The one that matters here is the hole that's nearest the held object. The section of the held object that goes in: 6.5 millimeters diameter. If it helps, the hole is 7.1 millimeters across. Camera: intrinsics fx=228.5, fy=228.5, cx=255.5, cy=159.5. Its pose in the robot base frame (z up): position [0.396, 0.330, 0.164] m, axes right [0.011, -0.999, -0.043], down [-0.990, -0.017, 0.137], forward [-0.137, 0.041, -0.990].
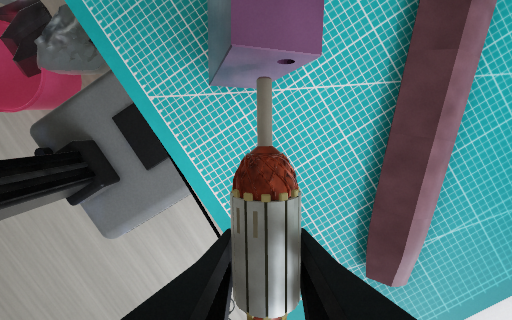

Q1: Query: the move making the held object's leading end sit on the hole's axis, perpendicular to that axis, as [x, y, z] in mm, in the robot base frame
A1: [0.0, -8.7, 2.3]
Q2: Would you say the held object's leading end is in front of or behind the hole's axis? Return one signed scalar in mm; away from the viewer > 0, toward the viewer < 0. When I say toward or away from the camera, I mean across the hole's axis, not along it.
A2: 2.0
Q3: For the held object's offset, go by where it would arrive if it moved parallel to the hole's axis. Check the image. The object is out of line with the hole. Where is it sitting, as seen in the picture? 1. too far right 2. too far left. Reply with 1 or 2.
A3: 2
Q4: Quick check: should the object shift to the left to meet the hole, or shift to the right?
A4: It should shift to the right.
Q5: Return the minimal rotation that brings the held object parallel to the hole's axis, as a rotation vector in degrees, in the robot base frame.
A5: [0, -1, -2]
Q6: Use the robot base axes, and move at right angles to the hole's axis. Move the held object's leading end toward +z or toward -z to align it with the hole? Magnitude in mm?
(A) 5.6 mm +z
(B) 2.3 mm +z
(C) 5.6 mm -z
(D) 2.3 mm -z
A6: B
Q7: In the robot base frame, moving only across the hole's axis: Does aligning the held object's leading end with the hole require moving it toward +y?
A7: no
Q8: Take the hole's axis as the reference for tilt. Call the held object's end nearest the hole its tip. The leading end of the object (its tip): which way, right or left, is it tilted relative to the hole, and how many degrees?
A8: Left, 2°
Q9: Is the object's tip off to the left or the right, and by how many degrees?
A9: The left, 2°
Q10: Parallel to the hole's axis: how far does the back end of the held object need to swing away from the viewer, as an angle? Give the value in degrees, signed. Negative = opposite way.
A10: 1
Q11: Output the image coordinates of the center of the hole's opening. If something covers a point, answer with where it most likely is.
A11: x=285, y=61
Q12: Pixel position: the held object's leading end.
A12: x=264, y=77
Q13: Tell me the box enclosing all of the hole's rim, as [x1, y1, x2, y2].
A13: [277, 59, 294, 64]
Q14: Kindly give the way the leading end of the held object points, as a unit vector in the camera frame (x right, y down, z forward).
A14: [-0.02, -0.99, -0.12]
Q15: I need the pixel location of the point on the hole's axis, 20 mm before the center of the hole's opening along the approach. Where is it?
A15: x=284, y=112
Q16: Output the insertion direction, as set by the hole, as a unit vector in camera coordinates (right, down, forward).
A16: [0.01, -0.99, -0.14]
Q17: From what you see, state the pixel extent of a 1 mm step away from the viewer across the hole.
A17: 0.7
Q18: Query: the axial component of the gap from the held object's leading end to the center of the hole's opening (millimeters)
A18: 5.8 mm
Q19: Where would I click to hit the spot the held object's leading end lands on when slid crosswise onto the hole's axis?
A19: x=285, y=76
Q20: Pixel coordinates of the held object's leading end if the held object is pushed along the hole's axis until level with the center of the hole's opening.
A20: x=264, y=63
